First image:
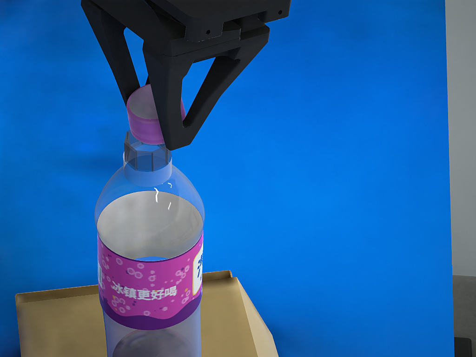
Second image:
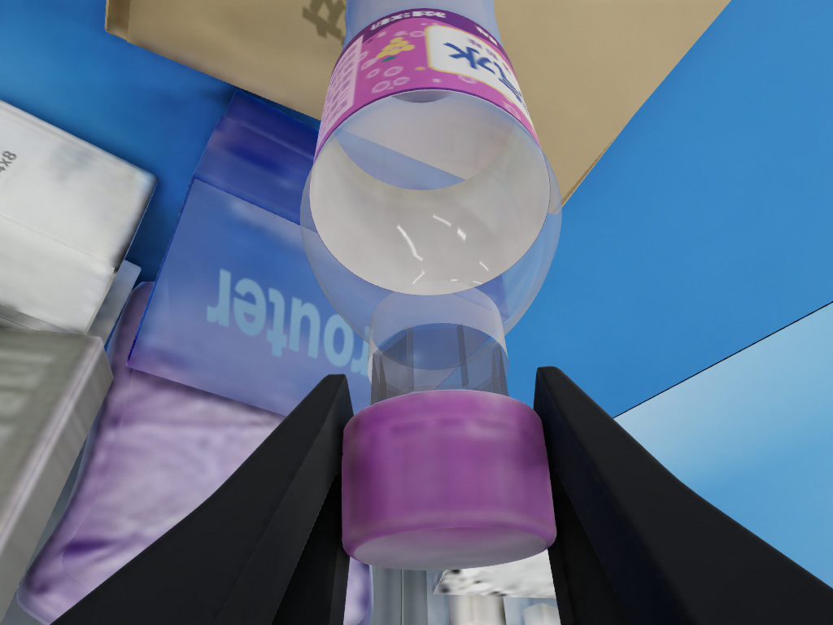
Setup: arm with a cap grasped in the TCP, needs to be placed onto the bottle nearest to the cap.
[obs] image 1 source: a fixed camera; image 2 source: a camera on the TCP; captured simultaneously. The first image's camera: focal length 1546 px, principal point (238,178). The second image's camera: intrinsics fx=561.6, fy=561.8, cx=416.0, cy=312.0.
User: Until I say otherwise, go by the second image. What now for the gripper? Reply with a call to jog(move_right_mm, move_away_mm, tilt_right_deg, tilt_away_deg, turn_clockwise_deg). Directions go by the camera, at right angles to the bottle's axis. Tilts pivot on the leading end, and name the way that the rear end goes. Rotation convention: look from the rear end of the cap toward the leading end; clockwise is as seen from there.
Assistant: jog(-0.1, 7.6, 0, -10, 0)
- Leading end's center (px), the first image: (158,124)
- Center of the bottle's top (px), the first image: (147,138)
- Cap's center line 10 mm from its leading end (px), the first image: (155,110)
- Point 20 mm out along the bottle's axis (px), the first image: (146,109)
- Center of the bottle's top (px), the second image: (441,426)
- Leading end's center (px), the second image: (442,433)
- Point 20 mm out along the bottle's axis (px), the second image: (447,544)
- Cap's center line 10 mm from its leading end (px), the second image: (446,499)
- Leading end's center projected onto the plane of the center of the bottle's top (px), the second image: (440,400)
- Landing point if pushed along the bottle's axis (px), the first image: (158,133)

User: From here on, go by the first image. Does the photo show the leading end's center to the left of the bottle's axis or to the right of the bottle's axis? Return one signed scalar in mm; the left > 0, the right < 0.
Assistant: -6

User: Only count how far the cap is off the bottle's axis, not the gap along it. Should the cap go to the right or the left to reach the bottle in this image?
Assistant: The left
